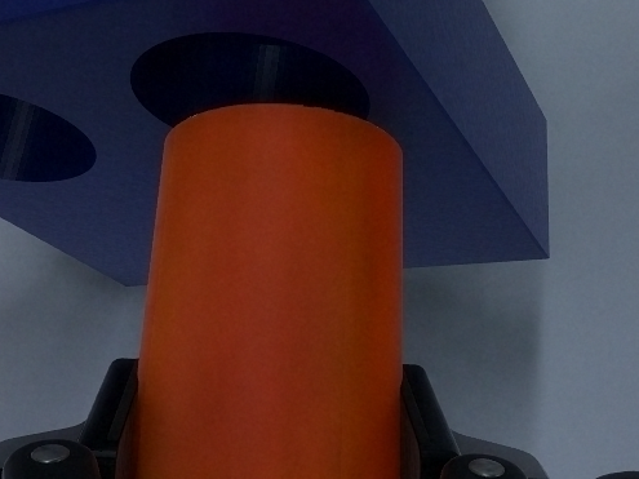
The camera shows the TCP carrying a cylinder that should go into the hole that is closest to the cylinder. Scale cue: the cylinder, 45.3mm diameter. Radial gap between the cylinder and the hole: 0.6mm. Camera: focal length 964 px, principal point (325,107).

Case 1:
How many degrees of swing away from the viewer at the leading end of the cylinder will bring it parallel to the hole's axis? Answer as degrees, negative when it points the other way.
3
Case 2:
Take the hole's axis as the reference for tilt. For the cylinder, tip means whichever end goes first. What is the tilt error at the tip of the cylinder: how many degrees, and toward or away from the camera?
3° toward the camera
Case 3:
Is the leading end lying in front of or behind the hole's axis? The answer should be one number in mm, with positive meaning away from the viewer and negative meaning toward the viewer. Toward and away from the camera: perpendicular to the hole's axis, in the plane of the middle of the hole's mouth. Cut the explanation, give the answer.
2.3
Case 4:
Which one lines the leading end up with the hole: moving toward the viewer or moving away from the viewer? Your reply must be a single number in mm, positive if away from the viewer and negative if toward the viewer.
-2.3
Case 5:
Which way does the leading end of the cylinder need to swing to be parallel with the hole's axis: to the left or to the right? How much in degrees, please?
Right, 3°
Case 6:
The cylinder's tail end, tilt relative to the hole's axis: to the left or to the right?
Right
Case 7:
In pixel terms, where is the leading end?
(284,153)
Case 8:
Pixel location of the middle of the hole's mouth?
(250,98)
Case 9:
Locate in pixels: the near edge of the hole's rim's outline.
(256,34)
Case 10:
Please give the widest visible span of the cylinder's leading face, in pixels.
237 px
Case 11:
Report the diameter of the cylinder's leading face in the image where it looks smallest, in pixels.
92 px
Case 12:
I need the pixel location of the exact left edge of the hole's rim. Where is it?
(130,81)
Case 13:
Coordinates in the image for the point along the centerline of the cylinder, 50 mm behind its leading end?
(267,426)
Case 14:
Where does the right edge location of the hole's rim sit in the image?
(368,114)
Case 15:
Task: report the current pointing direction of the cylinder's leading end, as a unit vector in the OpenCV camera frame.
[0.04, -0.90, 0.43]
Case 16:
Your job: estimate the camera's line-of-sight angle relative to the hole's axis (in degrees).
62°
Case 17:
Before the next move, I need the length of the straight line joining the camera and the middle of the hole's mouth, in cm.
18.7 cm
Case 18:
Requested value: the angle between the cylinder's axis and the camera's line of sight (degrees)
67°
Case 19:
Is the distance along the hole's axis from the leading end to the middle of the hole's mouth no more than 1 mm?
No
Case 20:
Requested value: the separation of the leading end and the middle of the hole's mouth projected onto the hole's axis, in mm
9.7 mm
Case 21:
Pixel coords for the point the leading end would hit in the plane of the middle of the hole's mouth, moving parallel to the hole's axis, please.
(289,109)
